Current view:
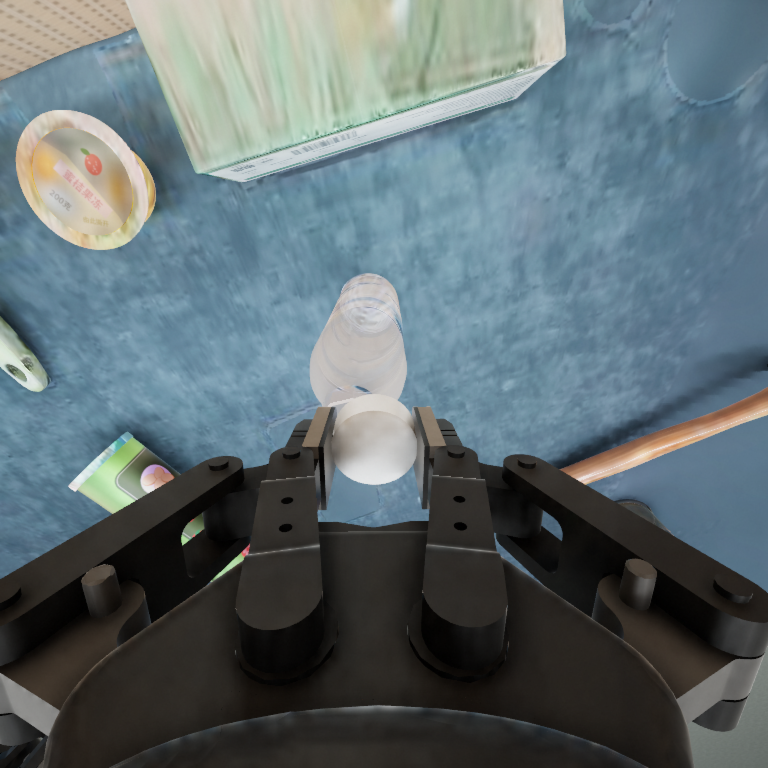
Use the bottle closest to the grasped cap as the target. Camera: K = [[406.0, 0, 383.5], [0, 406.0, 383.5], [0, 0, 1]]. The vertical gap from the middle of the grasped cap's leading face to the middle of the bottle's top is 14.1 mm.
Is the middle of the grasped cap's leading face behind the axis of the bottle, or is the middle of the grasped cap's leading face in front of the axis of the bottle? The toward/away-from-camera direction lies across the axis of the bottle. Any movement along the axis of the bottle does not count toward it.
In front
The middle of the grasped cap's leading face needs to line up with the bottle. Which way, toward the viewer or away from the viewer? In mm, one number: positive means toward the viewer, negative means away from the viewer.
-7
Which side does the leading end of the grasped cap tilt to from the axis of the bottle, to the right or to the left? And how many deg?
Left, 1°
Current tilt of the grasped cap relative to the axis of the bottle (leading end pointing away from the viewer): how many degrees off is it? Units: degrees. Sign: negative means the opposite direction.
0
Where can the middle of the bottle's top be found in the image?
(349, 425)
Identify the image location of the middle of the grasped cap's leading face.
(374, 430)
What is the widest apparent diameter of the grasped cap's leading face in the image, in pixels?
80 px
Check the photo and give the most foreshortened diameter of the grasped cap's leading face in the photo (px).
69 px
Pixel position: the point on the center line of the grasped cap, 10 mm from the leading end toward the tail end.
(374, 444)
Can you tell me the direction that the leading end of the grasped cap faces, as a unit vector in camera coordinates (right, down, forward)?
[-0.02, -0.40, 0.91]
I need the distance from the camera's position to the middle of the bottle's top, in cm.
17.1 cm
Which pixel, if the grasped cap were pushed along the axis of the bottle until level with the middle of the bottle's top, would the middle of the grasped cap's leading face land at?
(375, 412)
